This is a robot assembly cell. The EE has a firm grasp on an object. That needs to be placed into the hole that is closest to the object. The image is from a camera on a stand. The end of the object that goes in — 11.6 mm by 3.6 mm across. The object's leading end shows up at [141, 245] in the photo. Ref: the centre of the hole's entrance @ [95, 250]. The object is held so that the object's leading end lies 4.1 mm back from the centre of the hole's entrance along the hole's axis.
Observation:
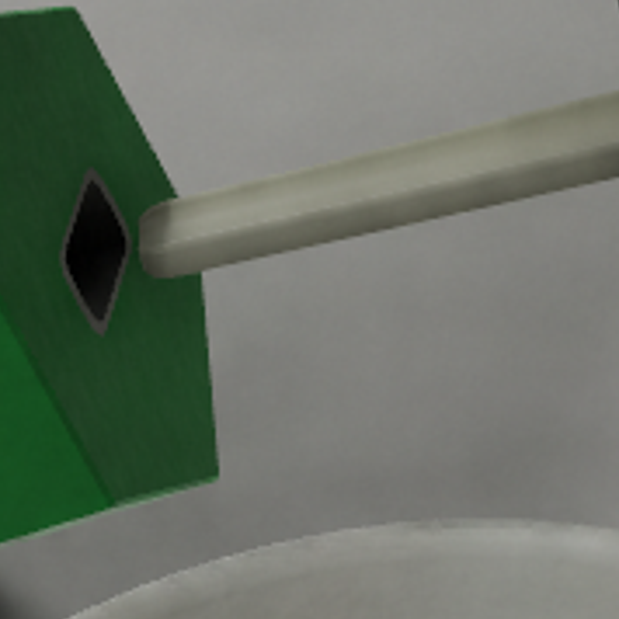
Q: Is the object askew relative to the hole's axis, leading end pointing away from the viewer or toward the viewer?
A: toward
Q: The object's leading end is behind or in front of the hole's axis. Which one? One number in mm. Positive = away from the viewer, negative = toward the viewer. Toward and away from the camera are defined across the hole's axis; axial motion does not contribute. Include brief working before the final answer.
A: Leading end at [141, 245], hole at [95, 250]
Gap along the axis ≈ 4.1 mm
Pushed straight in, it lands at [103, 257]
Its miss has a component of 5.1 px away from the viewer
Scale that way ≈ 3.85 px/mm
Offset = 5.1 / 3.85 = 1.3 mm
Answer: 1.3
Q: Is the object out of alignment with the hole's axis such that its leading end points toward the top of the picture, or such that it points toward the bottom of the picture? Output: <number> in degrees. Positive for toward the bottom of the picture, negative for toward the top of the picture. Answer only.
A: -5
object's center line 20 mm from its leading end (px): [342, 198]
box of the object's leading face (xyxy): [136, 210, 145, 281]
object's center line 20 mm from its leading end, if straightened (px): [327, 184]
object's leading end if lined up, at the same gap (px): [133, 238]
